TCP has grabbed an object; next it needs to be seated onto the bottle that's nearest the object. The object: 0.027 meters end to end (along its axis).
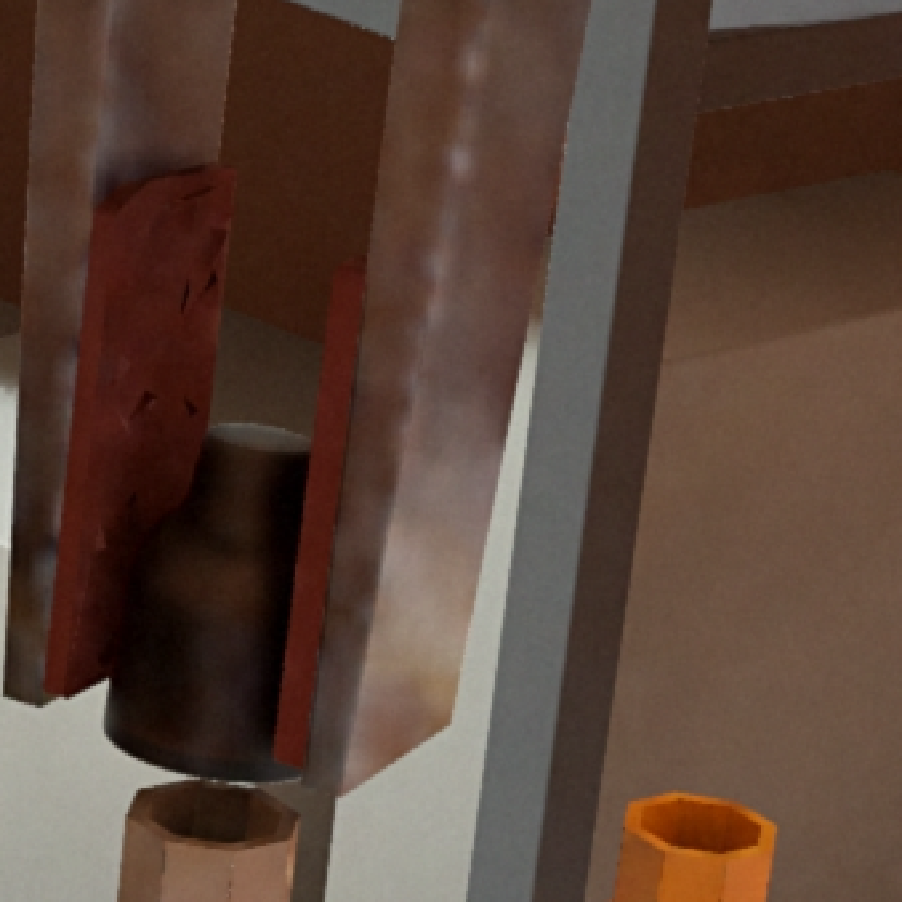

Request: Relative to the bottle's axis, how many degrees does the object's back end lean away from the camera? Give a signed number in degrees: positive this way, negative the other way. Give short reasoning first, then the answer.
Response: If it were straight, the object would be seen about 67° from end-on
It's seen about 72° from end-on
Its back end leans 72 - 67 = 5° away from the camera, so its bottom points towards the camera
Answer: 5
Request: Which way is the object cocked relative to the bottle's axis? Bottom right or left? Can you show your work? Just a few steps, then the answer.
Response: Bottom at (215, 745)
20 mm back along its center line: (250, 520)
If it were straight, that would be at (239, 525)
The difference has a component of 9.7 px right
At about 12.07 px/mm, that's 9.7 / 12.07 = 0.8 mm
Its back end leans asin(0.8 / 20) = 2° that way, so its bottom points left
Answer: left
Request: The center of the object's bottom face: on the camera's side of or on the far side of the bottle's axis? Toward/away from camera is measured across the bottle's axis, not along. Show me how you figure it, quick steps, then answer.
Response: Bottom at (215, 745), bottle at (213, 813)
Gap along the axis ≈ 4.9 mm
Pushed straight on, it lands at (210, 798)
Its miss has a component of 15.1 px away from the camera
Scale that way ≈ 4.83 px/mm
Offset = 15.1 / 4.83 = 3.1 mm
Answer: far side
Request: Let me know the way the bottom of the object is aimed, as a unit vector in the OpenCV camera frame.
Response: [-0.17, 0.95, 0.28]
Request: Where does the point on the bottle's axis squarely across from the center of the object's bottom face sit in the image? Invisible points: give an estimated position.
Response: (219, 760)
